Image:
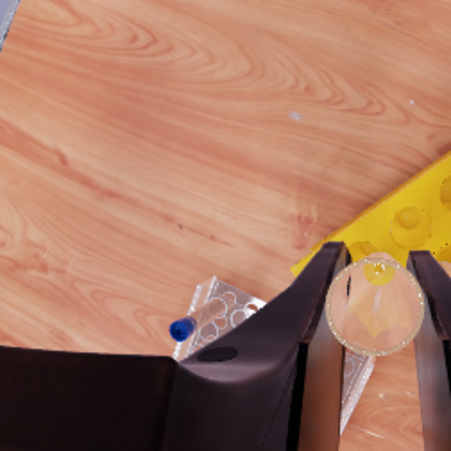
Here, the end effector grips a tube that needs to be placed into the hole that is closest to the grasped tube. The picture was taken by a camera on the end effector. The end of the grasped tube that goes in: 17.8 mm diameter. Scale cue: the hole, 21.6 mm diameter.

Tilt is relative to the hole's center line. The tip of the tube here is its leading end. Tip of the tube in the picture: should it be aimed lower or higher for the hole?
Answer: higher

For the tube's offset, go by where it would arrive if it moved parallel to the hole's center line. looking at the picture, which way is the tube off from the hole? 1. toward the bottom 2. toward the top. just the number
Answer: 1

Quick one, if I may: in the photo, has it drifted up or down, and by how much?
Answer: Down, 2.8 mm

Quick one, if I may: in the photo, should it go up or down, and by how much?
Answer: Up, 2.8 mm

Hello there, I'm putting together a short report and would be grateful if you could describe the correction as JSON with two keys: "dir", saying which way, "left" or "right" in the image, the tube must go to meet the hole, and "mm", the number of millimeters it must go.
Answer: {"dir": "left", "mm": 9.7}

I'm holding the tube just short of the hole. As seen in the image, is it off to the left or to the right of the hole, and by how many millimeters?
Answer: To the right, 9.7 mm

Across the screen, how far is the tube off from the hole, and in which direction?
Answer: 9.7 mm to the right

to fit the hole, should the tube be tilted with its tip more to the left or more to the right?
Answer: right

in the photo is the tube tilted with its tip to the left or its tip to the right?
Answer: left

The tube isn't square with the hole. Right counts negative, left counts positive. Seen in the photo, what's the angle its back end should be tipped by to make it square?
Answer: 2°
